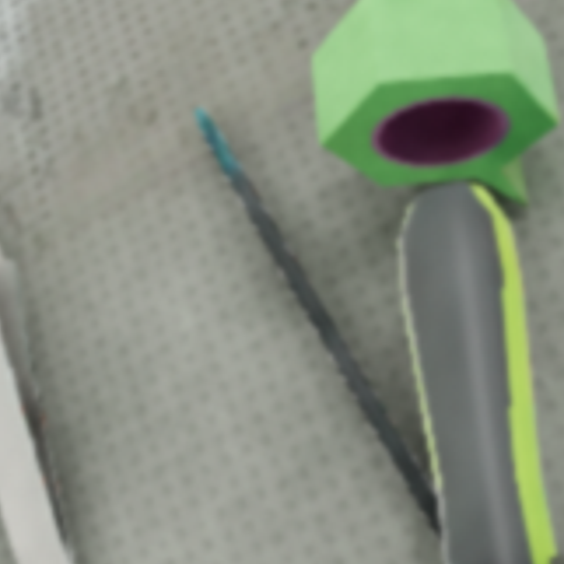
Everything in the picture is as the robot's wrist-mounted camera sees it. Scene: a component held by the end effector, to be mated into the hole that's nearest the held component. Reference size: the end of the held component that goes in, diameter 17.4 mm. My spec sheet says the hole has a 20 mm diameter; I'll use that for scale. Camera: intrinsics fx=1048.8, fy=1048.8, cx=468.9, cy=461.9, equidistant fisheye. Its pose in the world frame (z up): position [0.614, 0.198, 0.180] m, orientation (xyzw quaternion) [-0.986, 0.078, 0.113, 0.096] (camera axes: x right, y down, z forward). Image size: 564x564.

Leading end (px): (448, 196)
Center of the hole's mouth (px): (440, 133)
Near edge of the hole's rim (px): (436, 101)
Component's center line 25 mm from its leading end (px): (472, 350)
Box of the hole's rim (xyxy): [378, 100, 503, 164]
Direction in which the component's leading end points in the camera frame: [-0.14, -0.97, 0.20]
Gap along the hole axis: 13.1 mm
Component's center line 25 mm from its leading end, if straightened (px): (470, 350)
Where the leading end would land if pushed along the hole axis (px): (438, 122)
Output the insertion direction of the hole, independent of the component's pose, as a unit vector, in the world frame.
[0.00, 1.00, 0.00]
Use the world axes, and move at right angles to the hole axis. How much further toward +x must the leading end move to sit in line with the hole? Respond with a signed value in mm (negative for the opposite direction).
-0.6
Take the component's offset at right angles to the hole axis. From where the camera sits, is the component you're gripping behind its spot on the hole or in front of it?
In front
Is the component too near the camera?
Yes
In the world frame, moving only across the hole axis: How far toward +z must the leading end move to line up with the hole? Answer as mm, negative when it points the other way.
-3.5
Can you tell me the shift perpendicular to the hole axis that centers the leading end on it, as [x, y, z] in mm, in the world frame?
[-0.6, 0.0, -3.5]
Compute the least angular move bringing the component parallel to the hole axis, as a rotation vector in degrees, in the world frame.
[0, 0, 0]
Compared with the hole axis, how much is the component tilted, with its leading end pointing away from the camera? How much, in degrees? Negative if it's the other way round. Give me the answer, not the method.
0
